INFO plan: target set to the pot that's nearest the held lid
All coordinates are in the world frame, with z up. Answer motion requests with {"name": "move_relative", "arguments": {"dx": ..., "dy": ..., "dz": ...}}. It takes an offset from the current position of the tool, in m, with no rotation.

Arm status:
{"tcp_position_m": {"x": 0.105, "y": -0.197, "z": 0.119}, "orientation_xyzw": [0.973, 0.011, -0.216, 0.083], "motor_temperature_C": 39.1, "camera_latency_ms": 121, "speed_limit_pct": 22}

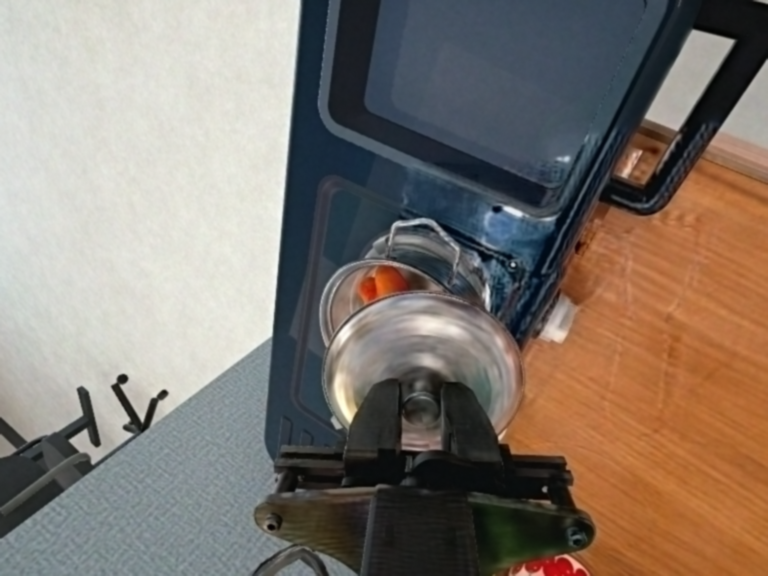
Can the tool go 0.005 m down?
{"name": "move_relative", "arguments": {"dx": 0.000, "dy": 0.000, "dz": -0.005}}
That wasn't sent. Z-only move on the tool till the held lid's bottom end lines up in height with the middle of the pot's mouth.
{"name": "move_relative", "arguments": {"dx": 0.000, "dy": 0.000, "dz": -0.021}}
